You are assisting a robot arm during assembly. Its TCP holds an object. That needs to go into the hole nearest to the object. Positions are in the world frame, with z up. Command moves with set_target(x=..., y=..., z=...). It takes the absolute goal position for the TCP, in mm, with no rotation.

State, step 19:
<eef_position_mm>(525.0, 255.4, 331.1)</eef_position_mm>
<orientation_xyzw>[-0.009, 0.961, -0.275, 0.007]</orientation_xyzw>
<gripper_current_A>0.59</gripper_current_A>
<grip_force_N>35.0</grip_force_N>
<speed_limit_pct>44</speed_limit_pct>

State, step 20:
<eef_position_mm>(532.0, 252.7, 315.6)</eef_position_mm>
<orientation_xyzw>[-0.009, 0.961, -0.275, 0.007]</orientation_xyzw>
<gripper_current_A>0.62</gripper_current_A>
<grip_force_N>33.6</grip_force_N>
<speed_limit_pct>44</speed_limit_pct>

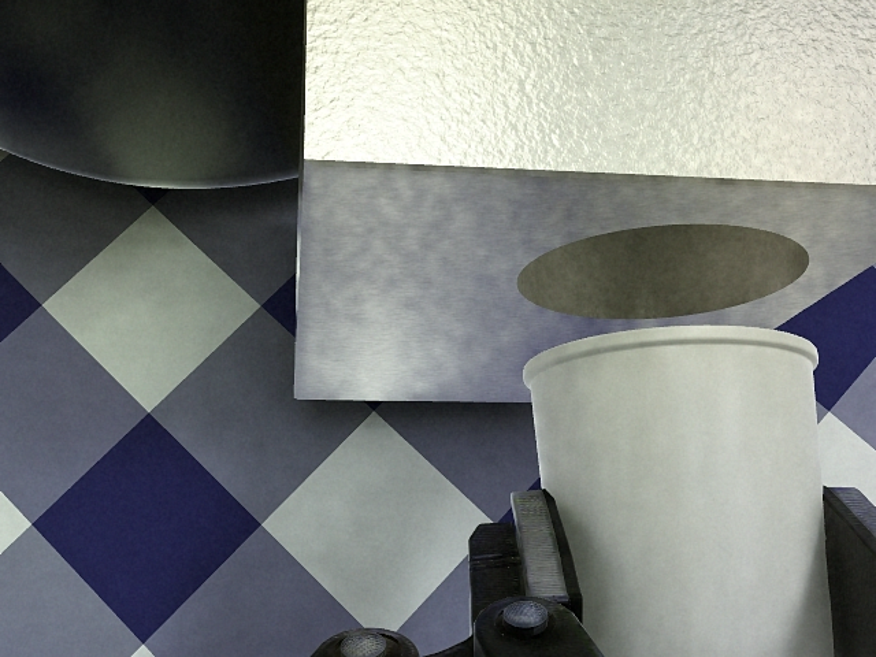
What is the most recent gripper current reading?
0.62 A
